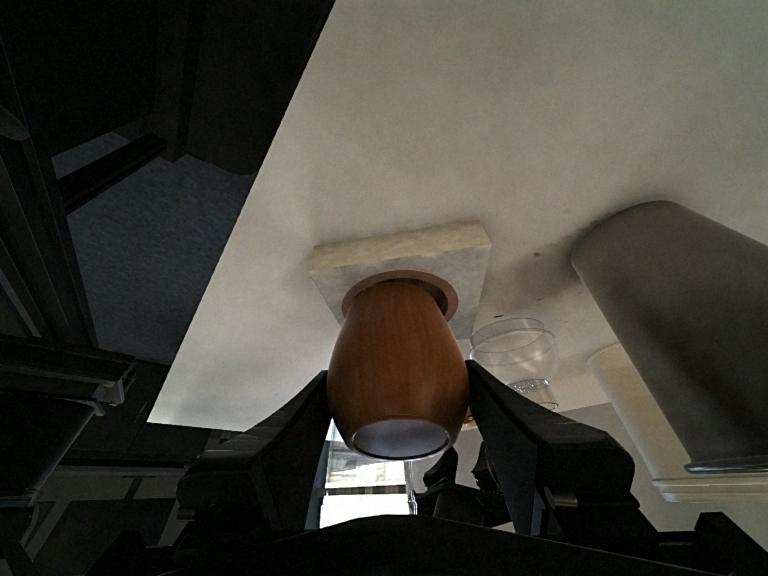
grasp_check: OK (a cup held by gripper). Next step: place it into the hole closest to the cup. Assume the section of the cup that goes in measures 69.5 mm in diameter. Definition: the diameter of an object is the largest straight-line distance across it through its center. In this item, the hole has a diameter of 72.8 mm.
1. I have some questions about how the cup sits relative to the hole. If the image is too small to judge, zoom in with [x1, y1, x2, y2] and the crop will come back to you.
[300, 180, 570, 450]
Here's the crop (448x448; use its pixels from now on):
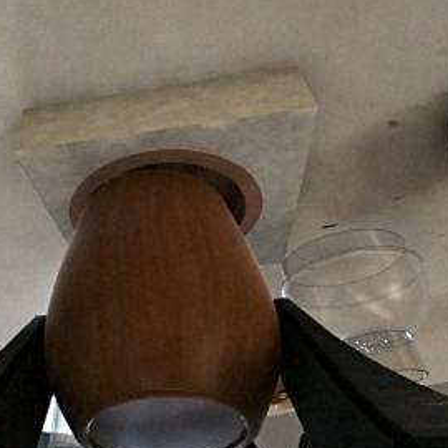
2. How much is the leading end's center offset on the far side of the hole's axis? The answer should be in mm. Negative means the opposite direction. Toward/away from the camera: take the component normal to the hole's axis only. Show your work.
Leading end at [154, 228], hole at [165, 217]
Gap along the axis ≈ 8.6 mm
Pushed straight in, it lands at [154, 212]
Its miss has a component of 5.1 px toward the camera
Scale that way ≈ 1.28 px/mm
Offset = 5.1 / 1.28 = 4.0 mm
Answer: -4.0
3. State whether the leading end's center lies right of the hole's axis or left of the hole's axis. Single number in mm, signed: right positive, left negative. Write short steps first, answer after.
Leading end at [154, 228], hole at [165, 217]
Gap along the axis ≈ 8.6 mm
Pushed straight in, it lands at [154, 212]
Its miss has a component of 11.0 px left
Scale that way ≈ 2.2 px/mm
Offset = 11.0 / 2.2 = 5.0 mm
Answer: -5.0
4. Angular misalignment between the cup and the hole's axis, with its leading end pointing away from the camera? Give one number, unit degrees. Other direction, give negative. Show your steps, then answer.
If it were straight, the cup would be seen about 56° from end-on
It's seen about 44° from end-on
Its tail end leans 56 - 44 = 12° toward the camera, so its leading end points away from the camera
Answer: 12
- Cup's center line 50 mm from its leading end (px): [160, 333]
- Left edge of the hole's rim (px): [86, 222]
